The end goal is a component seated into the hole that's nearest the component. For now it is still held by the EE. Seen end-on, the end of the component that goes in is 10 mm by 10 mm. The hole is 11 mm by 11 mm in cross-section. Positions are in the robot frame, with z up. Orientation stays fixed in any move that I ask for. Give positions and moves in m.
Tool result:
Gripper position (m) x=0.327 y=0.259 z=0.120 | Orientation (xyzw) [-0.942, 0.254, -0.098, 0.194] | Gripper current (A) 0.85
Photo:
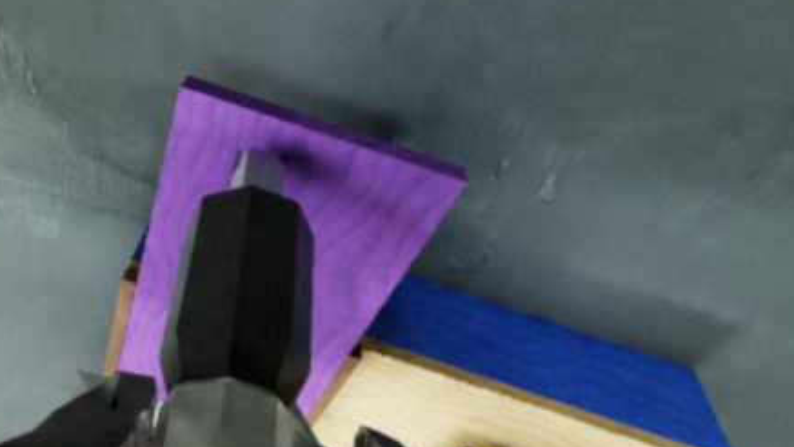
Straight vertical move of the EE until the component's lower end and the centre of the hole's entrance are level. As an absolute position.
x=0.327 y=0.259 z=0.116

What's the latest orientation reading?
[-0.942, 0.254, -0.098, 0.194]
